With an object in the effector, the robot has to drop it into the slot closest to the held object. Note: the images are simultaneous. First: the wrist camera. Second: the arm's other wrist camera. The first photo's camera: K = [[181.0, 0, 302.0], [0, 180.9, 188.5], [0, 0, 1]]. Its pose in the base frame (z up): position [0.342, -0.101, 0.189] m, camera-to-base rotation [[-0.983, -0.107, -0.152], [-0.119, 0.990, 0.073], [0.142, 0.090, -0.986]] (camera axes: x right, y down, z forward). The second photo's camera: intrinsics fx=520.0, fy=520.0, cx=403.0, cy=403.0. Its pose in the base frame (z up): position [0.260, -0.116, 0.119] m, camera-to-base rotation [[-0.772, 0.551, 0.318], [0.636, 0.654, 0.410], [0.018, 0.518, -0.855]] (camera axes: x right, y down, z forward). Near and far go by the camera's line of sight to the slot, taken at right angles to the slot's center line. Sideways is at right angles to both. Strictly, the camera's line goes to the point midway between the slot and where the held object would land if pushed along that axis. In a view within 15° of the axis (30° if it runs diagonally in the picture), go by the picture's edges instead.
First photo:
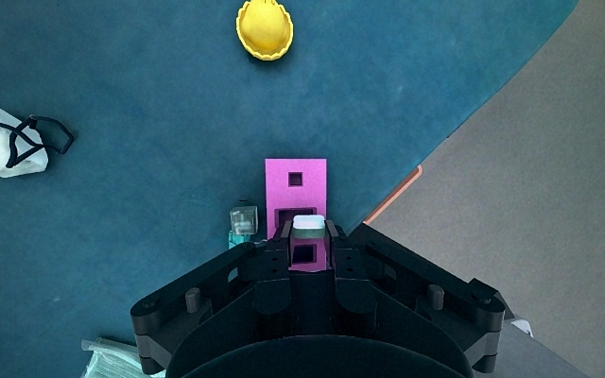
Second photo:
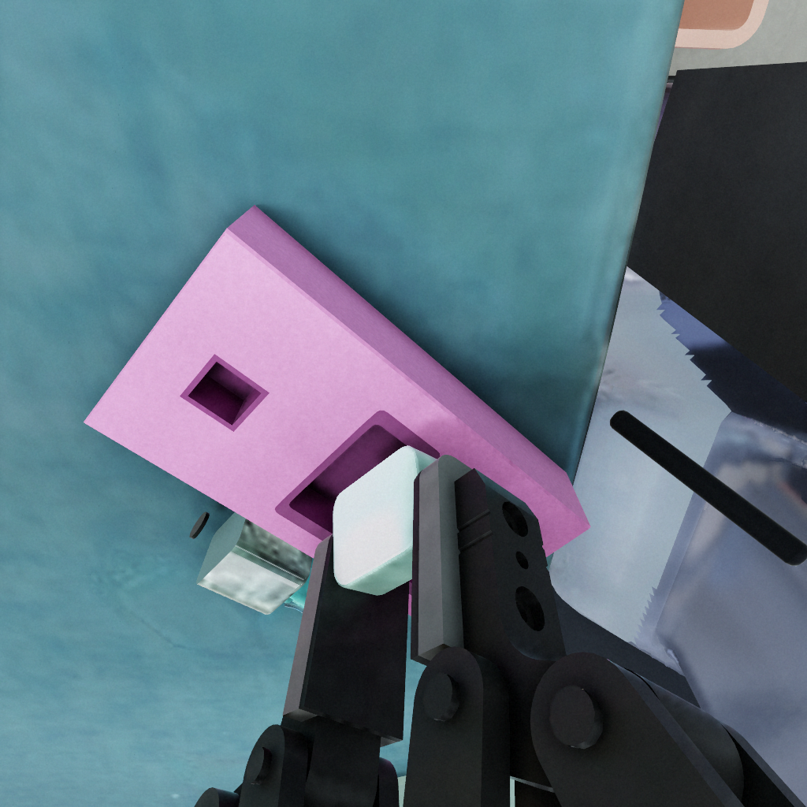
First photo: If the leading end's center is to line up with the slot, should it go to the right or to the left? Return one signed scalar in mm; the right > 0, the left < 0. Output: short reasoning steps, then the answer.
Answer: Leading end at (308, 219), slot at (296, 217)
Gap along the axis ≈ 7.7 mm
Pushed straight in, it lands at (307, 217)
Its miss has a component of 9.9 px to the right
Scale that way ≈ 1.06 px/mm
Offset = 9.9 / 1.06 = 9.3 mm
Final answer: -9.3

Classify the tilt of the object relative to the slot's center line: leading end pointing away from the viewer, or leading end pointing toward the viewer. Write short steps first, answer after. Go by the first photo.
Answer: Leading end at (308, 219)
20 mm back along its center line: (308, 232)
If it were straight, that would be at (313, 226)
The difference has a component of 3.3 px away from the viewer
At about 1.19 px/mm, that's 3.3 / 1.19 = 2.8 mm
Its rear end leans asin(2.8 / 20) = 8° that way, so its leading end points toward the viewer
Final answer: Toward

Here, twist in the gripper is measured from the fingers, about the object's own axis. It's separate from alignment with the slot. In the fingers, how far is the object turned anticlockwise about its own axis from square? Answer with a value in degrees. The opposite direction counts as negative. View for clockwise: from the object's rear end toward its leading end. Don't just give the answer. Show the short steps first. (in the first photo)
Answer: Across its leading end, its midline runs from (294, 220) to (323, 219)
Square in the fingers, that would run from (294, 220) to (323, 219)
So it's rolled about 0°
Final answer: 0

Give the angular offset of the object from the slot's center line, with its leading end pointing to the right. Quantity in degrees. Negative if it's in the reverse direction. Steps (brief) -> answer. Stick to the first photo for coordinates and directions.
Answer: Leading end at (308, 219)
20 mm back along its center line: (308, 232)
If it were straight, that would be at (313, 226)
The difference has a component of 6.6 px to the left
At about 1.25 px/mm, that's 6.6 / 1.25 = 5.3 mm
Its rear end leans asin(5.3 / 20) = 15° that way, so its leading end points to the right
Final answer: 15

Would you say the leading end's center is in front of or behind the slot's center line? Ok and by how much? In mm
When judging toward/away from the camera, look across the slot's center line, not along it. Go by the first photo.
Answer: 5.4 mm behind

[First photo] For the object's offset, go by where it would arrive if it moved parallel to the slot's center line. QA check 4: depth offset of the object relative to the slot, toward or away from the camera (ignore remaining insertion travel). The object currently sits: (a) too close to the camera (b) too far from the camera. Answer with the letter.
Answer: b

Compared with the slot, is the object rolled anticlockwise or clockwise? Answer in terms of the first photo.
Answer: Anticlockwise

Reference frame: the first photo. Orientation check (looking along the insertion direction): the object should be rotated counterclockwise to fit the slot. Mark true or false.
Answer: False
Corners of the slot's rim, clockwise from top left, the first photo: (278, 210), (313, 208), (313, 225), (278, 226)
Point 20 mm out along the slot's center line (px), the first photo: (298, 223)
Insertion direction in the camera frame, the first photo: [-0.14, -0.09, 0.99]
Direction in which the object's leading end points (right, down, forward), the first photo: [0.03, -0.33, 0.94]
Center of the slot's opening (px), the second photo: (354, 483)
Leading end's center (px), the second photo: (386, 478)
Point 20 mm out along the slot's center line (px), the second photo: (348, 546)
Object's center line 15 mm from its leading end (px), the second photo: (390, 542)
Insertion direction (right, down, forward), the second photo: [-0.02, -0.52, 0.86]
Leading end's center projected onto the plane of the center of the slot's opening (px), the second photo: (386, 457)
